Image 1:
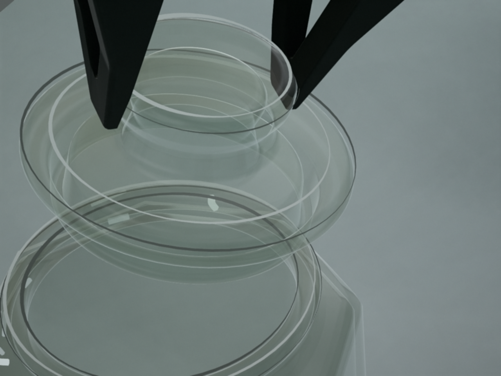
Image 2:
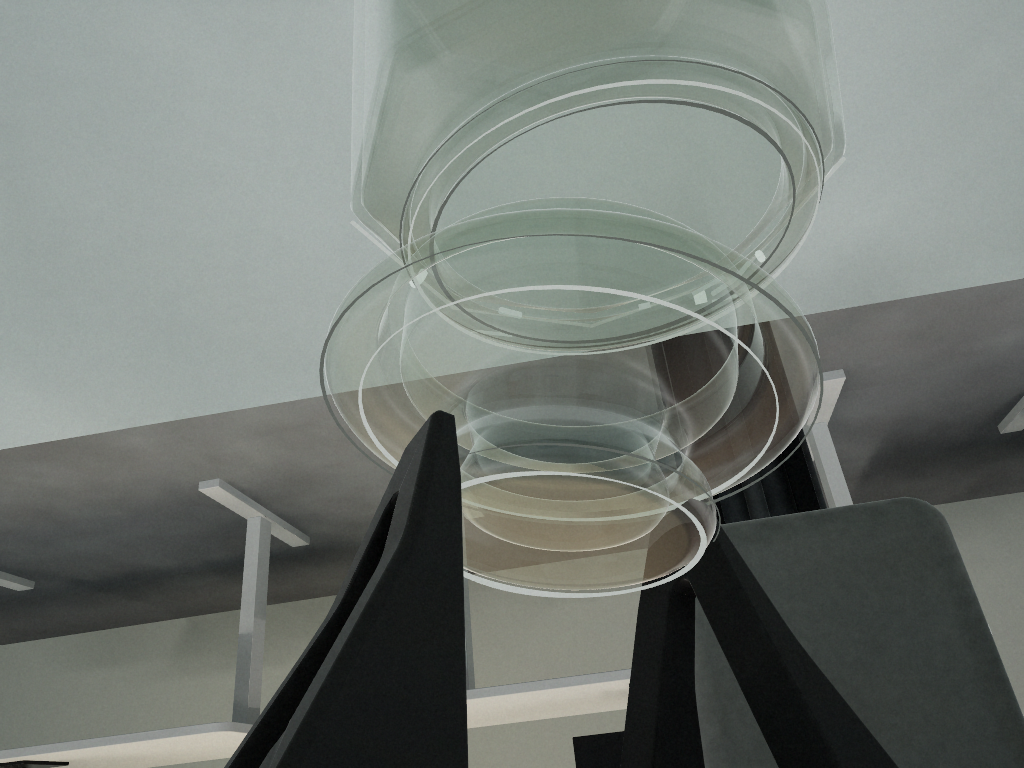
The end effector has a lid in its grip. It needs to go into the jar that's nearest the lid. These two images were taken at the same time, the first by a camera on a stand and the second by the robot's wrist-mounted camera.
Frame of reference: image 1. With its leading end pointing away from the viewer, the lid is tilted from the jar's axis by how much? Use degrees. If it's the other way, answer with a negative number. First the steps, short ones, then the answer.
Leading end at (181, 202)
30 mm back along its center line: (193, 118)
If it were straight, that would be at (171, 121)
The difference has a component of 1.9 px away from the viewer
At about 2.16 px/mm, that's 1.9 / 2.16 = 0.9 mm
Its tail end leans asin(0.9 / 30) = 2° that way, so its leading end points toward the viewer
Final answer: -2
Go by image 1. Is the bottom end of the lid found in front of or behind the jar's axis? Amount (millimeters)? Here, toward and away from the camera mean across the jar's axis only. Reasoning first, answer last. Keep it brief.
Image 1: leading end at (181, 202), jar at (161, 282)
Image 2: leading end at (568, 333), jar at (610, 245)
Let g be the gap along the axis, d the offset away from image 1's camera, and s the offset to the right in image 1
s ≈ 8.8 mm
In image 1 it looks 22.5 mm out along the axis: 0.74 g + 0.67 d - 0.01 s = 22.5
In image 2 it looks -12.4 mm across the axis (right is positive): -0.83 d - 0.56 s = -12.4
Solving: g = 22.4 mm, d = 9.0 mm
Final answer: Behind, 9.0 mm
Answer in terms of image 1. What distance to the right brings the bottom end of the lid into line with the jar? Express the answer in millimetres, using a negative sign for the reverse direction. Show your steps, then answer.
Leading end at (181, 202), jar at (161, 282)
Gap along the axis ≈ 22.3 mm
Pushed straight in, it lands at (188, 258)
Its miss has a component of 29.7 px to the right
Scale that way ≈ 3.36 px/mm
Offset = 29.7 / 3.36 = 8.8 mm
Final answer: -8.8
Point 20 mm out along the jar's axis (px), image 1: (154, 231)
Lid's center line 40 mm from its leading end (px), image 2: (560, 500)
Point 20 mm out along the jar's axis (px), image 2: (624, 318)
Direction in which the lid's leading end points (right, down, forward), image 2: [0.08, -0.81, 0.58]
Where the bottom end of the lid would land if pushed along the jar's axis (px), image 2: (555, 251)
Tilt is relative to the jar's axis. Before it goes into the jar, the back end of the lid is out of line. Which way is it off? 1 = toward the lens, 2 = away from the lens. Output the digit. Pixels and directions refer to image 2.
1
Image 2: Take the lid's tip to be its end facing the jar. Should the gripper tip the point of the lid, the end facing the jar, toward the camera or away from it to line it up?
Toward the camera
